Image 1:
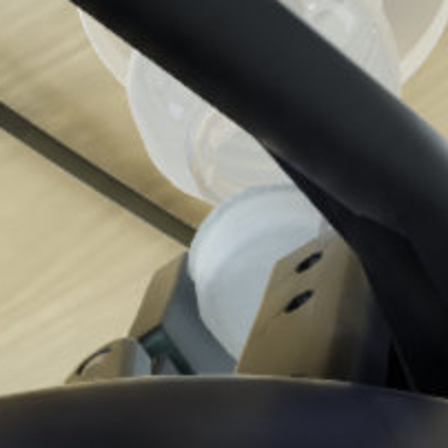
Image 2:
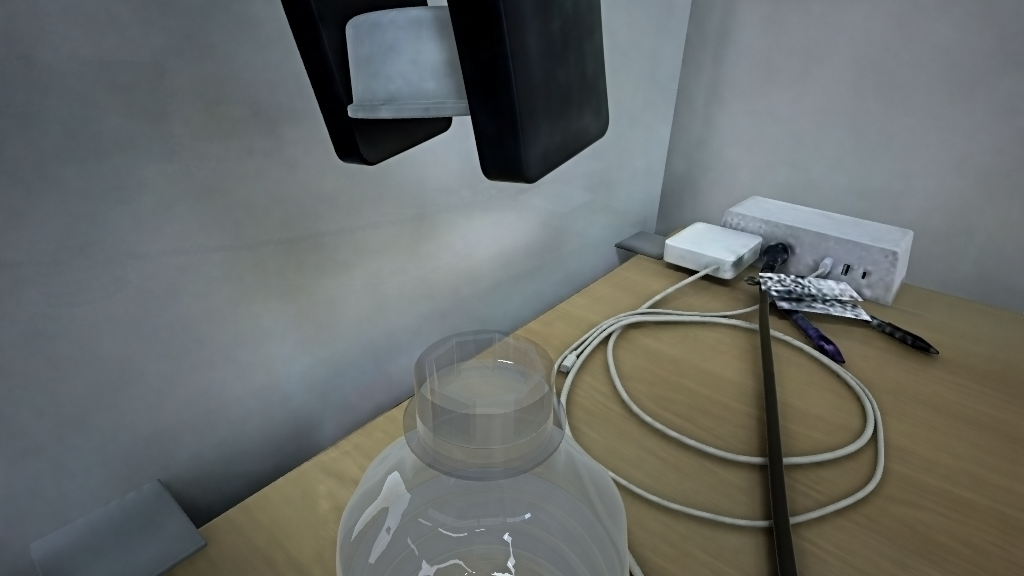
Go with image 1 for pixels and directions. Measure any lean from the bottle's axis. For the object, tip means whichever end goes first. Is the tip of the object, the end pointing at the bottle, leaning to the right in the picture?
No

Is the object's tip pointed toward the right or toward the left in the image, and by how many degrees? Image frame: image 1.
Toward the left, 6.9°

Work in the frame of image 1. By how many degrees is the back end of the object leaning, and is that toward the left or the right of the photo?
6.9°, toward the right.

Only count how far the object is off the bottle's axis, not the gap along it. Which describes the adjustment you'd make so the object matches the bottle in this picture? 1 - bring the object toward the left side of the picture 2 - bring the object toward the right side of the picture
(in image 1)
1

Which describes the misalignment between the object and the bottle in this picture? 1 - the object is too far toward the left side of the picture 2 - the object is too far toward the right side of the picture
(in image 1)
2

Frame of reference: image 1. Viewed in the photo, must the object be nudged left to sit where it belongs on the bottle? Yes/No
Yes

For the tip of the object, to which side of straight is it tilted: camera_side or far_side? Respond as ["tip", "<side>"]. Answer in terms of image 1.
["tip", "far_side"]

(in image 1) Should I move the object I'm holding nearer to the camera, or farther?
I should move it farther.

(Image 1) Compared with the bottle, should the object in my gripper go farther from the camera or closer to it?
It should go farther from the camera.
